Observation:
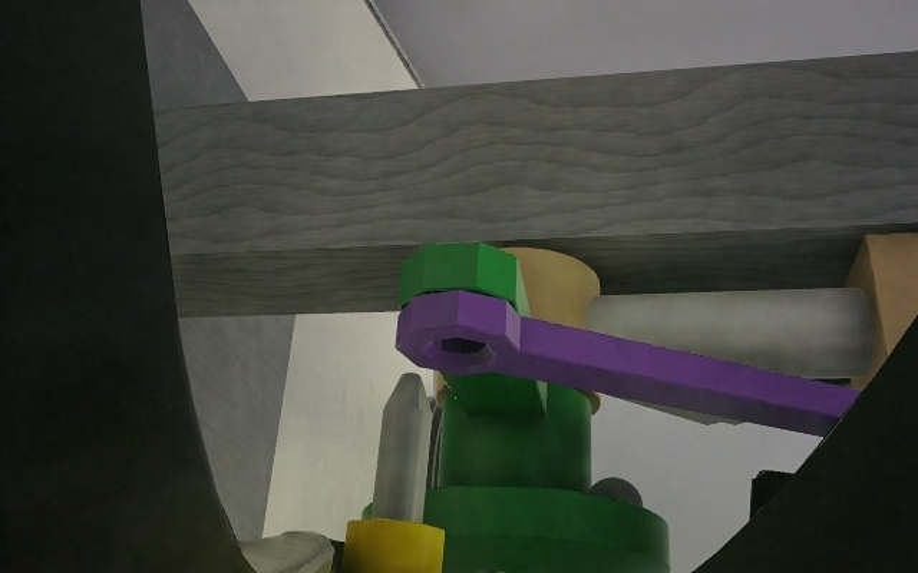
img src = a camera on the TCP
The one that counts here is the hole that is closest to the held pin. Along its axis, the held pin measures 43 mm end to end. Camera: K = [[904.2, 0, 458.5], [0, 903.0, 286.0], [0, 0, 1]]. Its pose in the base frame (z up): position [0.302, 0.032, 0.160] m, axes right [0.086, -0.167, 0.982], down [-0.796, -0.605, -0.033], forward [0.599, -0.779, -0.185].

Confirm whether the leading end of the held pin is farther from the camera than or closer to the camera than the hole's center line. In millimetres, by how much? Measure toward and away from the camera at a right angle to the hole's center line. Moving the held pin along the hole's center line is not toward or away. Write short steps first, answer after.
Leading end at (411, 374), hole at (458, 352)
Gap along the axis ≈ 5.0 mm
Pushed straight in, it lands at (414, 342)
Its miss has a component of 5.9 px closer to the camera
Scale that way ≈ 2.52 px/mm
Offset = 5.9 / 2.52 = 2.3 mm
Final answer: 2.3 mm closer
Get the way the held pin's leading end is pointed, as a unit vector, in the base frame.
[0.98, 0.21, 0.03]
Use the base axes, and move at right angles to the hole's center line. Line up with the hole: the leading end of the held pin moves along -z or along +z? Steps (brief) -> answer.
Move right ≈ 6.8 mm, along [0.04, -0.23, 0.97]
Move farther from the camera ≈ 2.4 mm, along [0.19, -0.95, -0.23]
z: 6.8 × 0.97 + 2.4 × -0.23 = 6.0 mm
Final answer: +z
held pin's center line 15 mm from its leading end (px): (400, 476)
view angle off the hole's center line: 68°
